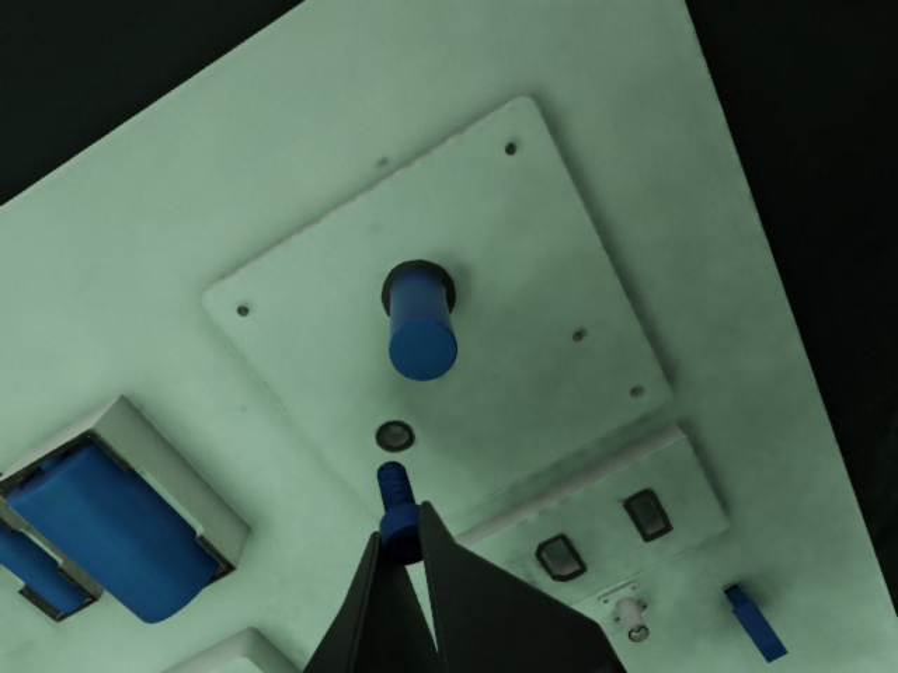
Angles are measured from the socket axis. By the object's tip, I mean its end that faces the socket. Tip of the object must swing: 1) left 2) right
2
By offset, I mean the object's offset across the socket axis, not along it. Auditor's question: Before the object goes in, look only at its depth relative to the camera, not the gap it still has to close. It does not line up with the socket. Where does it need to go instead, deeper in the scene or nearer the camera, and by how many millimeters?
Deeper in the scene, 7.0 mm
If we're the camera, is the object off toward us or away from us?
toward us
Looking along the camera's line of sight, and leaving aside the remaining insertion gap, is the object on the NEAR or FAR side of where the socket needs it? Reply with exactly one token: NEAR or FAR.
NEAR
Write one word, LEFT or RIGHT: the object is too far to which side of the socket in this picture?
LEFT
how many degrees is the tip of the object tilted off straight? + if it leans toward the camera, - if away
+2°
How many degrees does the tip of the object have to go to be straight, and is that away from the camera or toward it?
2°, away from the camera
